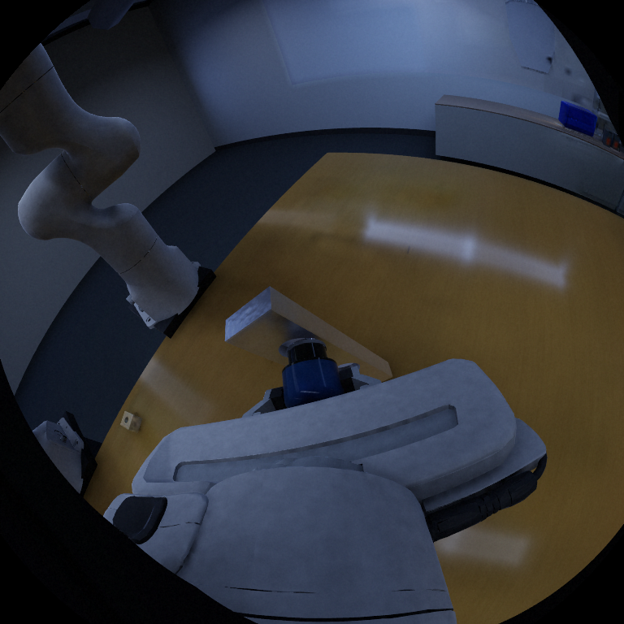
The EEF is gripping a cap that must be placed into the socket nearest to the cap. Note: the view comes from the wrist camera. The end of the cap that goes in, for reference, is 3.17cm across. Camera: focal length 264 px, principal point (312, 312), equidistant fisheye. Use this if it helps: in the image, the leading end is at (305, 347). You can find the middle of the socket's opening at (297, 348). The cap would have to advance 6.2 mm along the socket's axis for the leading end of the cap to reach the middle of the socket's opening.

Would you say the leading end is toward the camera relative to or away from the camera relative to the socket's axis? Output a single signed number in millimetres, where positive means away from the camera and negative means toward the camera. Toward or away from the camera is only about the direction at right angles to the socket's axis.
-10.7
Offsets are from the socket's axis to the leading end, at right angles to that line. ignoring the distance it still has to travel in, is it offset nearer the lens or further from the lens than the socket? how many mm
nearer the lens, 10.7 mm
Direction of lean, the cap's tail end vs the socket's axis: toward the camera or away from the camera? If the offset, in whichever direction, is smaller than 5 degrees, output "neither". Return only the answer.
neither
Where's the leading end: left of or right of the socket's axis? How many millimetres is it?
right, 6.8 mm
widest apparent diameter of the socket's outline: 39 px
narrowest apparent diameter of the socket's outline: 19 px
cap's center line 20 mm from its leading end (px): (309, 370)
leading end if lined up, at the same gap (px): (298, 355)
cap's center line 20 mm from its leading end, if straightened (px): (309, 369)
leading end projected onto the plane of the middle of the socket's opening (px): (304, 340)
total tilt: 1.4 degrees
